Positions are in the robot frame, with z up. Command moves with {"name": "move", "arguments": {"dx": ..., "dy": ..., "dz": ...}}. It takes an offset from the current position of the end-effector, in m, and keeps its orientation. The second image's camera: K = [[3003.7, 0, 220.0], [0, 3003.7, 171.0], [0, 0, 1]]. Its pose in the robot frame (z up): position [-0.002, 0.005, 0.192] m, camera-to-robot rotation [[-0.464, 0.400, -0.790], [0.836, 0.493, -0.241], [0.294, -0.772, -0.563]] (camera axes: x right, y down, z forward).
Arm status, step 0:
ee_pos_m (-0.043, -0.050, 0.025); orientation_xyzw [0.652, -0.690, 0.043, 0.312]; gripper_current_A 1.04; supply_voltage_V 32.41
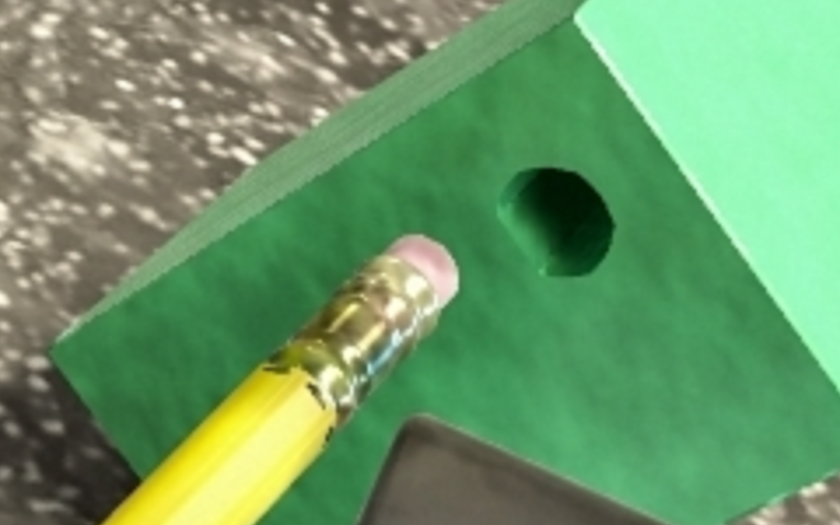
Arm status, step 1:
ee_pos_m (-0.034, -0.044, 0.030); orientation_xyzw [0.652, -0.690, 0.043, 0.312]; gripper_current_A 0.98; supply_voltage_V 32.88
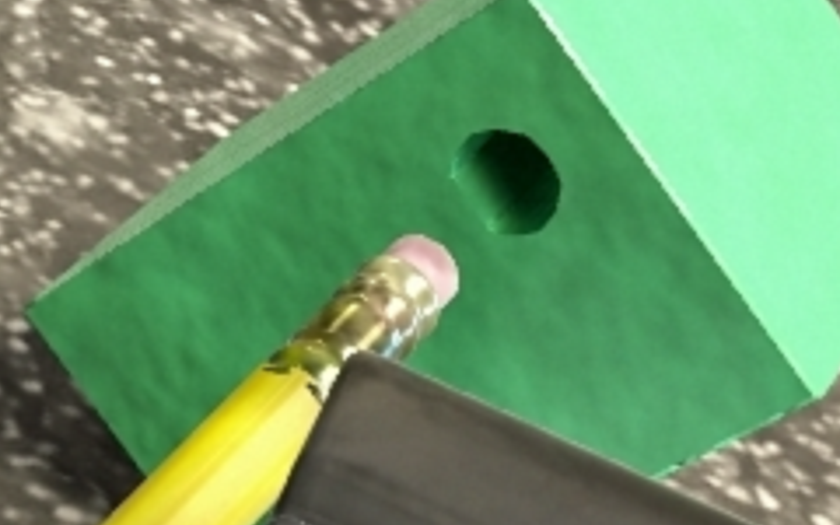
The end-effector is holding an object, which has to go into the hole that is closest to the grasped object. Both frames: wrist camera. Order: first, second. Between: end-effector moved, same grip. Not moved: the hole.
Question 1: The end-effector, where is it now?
(-0.034, -0.044, 0.030)
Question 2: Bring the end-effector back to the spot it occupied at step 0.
{"name": "move", "arguments": {"dx": -0.009, "dy": -0.006, "dz": -0.005}}
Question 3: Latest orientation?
[0.652, -0.690, 0.043, 0.312]
